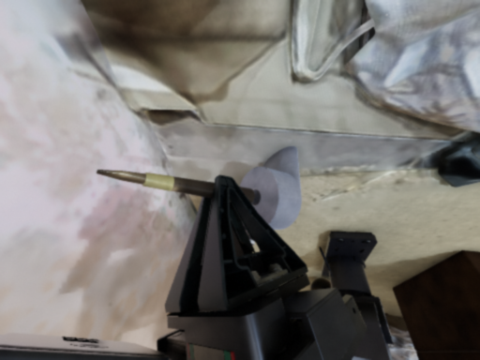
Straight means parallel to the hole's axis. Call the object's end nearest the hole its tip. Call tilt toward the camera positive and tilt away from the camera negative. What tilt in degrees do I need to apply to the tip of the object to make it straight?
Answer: +6°
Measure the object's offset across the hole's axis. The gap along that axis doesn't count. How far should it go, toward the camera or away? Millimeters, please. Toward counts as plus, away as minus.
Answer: -5 mm
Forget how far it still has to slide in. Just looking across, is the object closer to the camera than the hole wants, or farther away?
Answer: closer
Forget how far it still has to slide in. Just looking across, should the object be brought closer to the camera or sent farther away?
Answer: farther away
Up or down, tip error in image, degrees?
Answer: Down 2°
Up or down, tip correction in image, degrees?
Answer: Up 2°
